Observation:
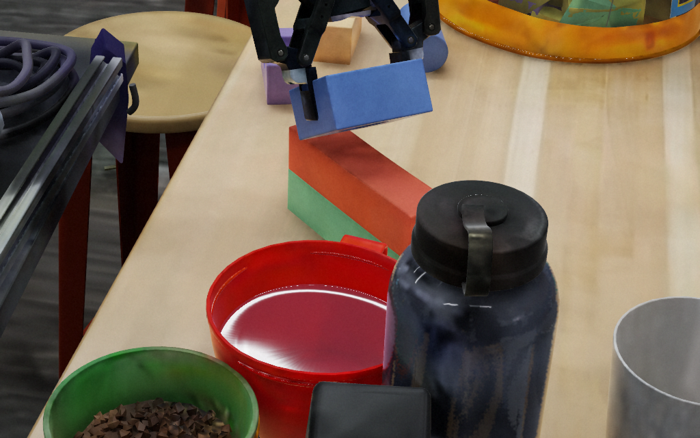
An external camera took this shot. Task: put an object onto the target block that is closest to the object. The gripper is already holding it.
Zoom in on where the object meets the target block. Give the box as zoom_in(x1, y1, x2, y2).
zoom_in(190, 0, 540, 350)
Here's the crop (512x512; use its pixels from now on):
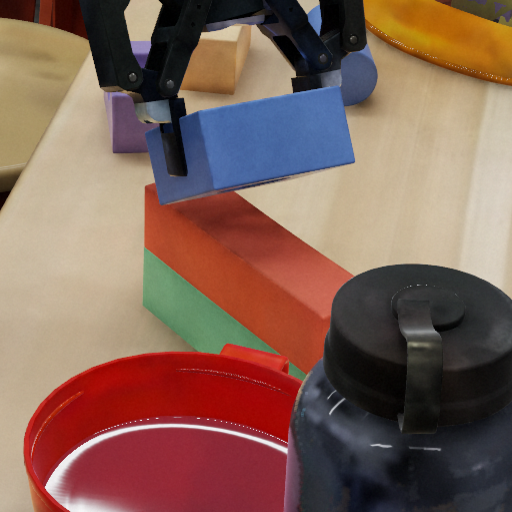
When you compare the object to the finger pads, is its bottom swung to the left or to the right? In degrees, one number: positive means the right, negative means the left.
0
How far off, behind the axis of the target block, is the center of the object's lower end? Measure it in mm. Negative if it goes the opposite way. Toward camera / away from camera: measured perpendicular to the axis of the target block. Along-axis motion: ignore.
+5
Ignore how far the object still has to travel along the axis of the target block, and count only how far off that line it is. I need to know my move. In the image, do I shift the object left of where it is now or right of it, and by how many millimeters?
Right of it, 3 mm
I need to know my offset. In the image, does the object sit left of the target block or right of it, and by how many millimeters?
Left of it, 3 mm
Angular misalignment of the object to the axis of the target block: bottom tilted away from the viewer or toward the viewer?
toward
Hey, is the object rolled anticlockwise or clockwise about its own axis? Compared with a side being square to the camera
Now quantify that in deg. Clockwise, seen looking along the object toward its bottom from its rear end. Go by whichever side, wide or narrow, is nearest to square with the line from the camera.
anticlockwise, 24 degrees
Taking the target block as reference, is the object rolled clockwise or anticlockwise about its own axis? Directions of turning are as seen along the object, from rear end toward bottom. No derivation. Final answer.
clockwise
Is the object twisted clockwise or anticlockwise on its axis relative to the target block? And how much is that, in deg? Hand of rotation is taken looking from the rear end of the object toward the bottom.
clockwise, 11 degrees
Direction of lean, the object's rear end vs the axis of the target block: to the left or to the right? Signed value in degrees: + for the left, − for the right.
+15
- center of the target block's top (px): [258, 238]
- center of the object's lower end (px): [255, 184]
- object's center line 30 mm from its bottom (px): [243, 124]
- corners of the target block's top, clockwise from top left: [142, 185], [202, 166], [384, 296], [322, 319]
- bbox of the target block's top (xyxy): [142, 166, 384, 319]
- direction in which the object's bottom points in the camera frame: [0.20, 0.98, 0.04]
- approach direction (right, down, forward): [-0.04, 0.84, 0.55]
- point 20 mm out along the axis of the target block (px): [260, 203]
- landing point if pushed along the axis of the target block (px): [253, 233]
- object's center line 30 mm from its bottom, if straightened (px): [258, 130]
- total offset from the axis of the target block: 5 mm
